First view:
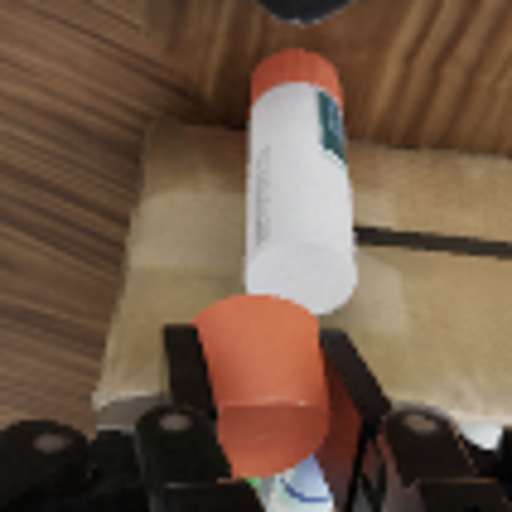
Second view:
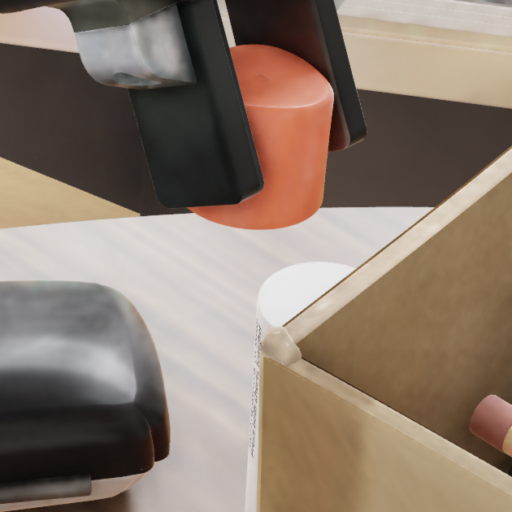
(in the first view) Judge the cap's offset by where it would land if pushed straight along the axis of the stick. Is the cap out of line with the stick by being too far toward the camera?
Yes
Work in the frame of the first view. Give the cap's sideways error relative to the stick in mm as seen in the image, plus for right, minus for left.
-10.4 mm
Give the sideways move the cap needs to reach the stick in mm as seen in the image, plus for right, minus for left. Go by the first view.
+10.4 mm
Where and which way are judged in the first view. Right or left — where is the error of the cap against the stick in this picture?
Left
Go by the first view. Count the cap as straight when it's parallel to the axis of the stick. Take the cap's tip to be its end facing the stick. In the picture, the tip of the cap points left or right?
left
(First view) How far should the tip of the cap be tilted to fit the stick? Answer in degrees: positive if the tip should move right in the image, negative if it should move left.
+6°
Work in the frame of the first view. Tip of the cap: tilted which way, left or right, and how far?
6° to the left
